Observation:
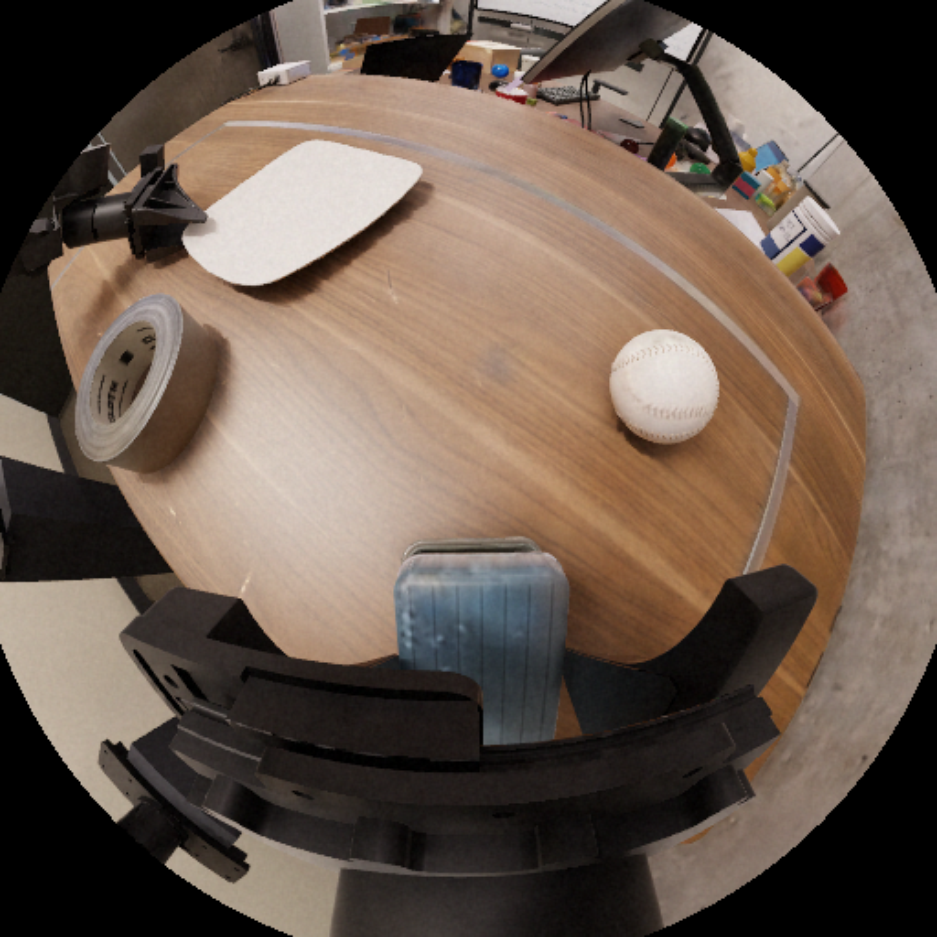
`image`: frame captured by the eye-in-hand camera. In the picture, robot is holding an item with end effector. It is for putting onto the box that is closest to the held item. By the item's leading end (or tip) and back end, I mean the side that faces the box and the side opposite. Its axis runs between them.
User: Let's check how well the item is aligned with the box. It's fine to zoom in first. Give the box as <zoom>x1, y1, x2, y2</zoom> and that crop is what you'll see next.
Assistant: <zoom>290, 420, 640, 770</zoom>
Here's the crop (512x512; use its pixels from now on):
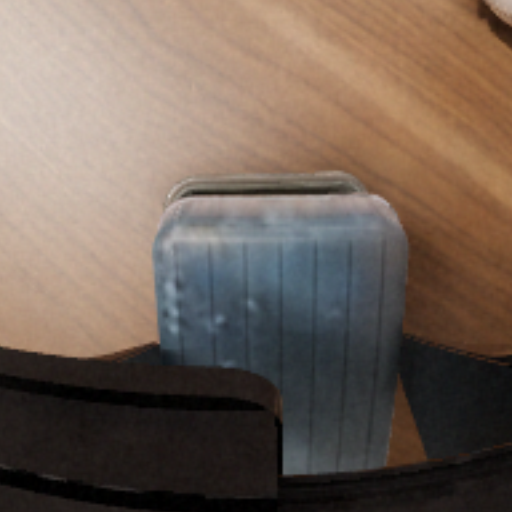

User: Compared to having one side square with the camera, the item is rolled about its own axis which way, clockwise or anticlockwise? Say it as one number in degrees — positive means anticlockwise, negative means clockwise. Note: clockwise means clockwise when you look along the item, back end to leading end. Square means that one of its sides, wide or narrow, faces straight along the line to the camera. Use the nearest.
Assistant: -2

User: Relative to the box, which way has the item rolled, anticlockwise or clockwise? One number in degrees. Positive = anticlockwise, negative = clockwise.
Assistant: 0

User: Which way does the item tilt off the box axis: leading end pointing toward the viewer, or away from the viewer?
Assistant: toward

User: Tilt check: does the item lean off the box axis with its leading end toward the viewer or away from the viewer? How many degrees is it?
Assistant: 9 deg toward

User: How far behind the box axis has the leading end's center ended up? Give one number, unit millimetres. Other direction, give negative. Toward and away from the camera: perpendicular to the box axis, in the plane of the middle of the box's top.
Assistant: 4.3

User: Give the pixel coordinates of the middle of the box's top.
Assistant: [273, 333]

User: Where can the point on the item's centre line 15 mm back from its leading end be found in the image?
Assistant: [280, 380]

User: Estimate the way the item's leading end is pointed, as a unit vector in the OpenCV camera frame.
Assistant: [0.01, 0.01, 1.00]

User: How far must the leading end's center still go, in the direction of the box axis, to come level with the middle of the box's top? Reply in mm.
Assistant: Unclear at this size: about 9 to 29 mm. A closer look would help.

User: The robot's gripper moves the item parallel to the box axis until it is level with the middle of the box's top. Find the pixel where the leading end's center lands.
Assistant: [275, 343]

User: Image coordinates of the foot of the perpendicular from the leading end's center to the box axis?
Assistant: [277, 346]

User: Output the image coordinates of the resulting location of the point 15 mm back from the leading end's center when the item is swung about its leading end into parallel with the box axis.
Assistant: [285, 373]
